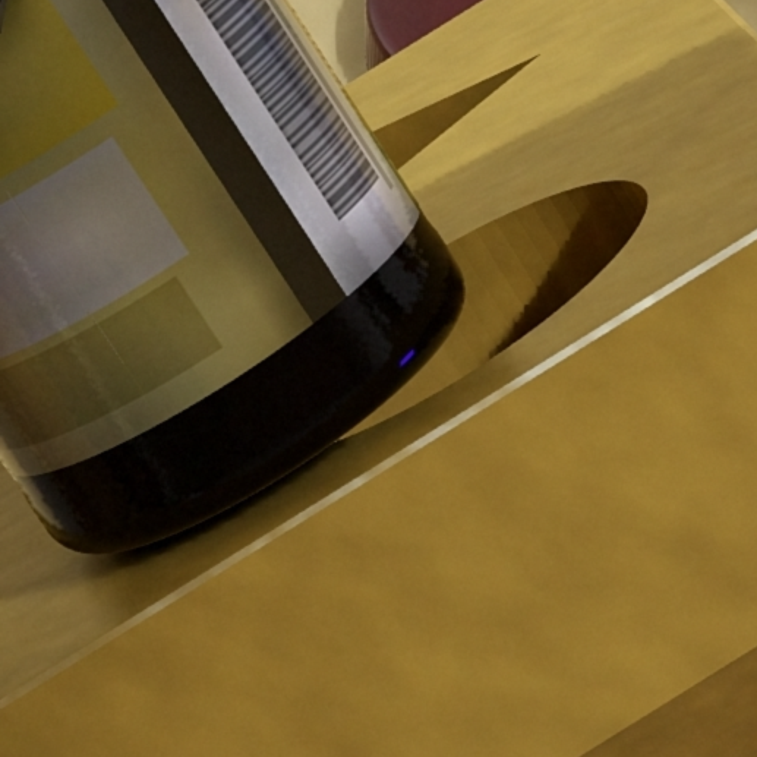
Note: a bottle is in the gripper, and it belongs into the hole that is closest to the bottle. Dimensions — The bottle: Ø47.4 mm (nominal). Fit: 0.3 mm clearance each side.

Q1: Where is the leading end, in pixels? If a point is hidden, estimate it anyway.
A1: [274, 427]

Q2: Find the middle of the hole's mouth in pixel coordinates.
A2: [437, 317]

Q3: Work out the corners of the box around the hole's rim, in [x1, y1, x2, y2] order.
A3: [229, 181, 646, 460]

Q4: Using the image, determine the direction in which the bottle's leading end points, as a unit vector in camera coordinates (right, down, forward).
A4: [0.51, 0.81, 0.28]

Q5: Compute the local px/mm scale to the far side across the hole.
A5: 2.5

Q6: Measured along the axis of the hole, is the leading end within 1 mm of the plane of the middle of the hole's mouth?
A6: yes

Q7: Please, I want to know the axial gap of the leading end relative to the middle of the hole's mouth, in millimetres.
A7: 0.9

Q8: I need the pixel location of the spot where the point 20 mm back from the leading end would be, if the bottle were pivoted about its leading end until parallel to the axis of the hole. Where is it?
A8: [163, 258]

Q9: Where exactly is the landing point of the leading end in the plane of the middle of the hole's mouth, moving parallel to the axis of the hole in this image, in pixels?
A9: [278, 435]

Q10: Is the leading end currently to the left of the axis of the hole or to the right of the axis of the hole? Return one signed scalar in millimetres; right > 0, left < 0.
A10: -19.3

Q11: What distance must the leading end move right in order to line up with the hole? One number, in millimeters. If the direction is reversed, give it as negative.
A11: 19.3

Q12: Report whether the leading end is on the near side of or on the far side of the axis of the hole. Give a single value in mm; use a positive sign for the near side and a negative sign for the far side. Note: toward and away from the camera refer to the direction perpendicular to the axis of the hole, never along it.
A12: 5.5

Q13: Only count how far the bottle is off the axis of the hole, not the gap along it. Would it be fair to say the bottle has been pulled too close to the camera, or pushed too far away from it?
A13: pulled

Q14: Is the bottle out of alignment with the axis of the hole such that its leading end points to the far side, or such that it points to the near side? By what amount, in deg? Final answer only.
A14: 2° to the near side

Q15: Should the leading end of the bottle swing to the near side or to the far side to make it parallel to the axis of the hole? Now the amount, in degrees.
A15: 2° to the far side
